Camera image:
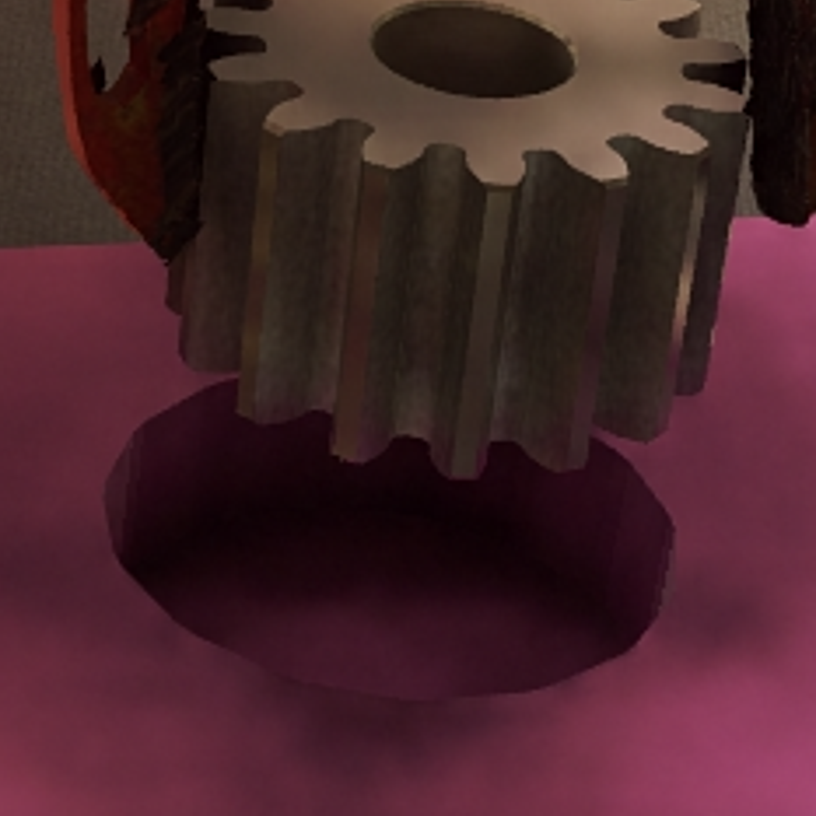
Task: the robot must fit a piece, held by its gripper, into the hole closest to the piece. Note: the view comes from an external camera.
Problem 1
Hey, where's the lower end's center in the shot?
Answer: (438, 332)

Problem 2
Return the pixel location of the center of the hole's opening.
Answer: (393, 522)

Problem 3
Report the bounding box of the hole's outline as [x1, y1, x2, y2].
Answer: [103, 364, 676, 697]

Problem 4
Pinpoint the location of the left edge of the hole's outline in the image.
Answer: (104, 480)

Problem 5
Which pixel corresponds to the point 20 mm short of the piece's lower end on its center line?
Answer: (466, 105)

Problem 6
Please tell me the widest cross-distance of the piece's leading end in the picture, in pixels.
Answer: 540 px

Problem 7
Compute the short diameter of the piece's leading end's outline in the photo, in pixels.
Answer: 277 px

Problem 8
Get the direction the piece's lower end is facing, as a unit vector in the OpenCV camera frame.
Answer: [-0.13, 0.83, 0.53]

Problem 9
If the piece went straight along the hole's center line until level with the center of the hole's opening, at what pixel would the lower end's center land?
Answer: (407, 538)

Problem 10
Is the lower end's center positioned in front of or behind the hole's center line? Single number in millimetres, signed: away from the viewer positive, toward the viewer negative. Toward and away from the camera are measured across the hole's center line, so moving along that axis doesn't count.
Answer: -1.9

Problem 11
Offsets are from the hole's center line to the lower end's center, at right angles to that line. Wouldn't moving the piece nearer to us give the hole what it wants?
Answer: No
